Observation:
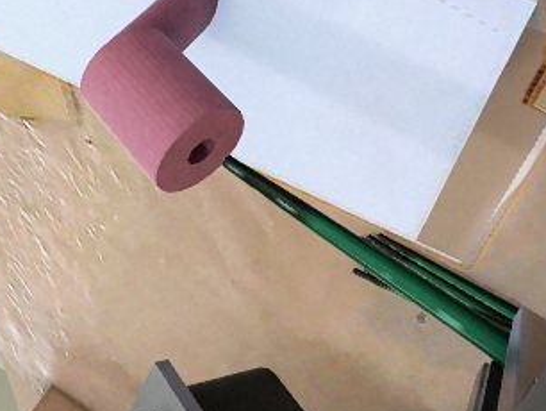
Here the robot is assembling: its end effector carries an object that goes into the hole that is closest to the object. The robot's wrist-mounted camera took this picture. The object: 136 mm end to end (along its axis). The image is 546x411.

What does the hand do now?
Swing the object's tail end 12 degrees left and 6 degrees to the near side, pivoting on its leading end. Shift the object 2.7 mm left and 2.9 mm to the far side. Then slide it straight in.
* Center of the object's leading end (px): [223, 158]
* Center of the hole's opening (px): [201, 151]
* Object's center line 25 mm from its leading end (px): [304, 213]
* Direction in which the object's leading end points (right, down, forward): [-0.82, -0.49, 0.30]

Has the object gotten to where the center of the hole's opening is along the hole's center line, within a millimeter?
No
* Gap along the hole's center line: 7.0 mm
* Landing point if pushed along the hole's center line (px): [206, 140]
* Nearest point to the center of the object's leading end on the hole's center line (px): [218, 169]
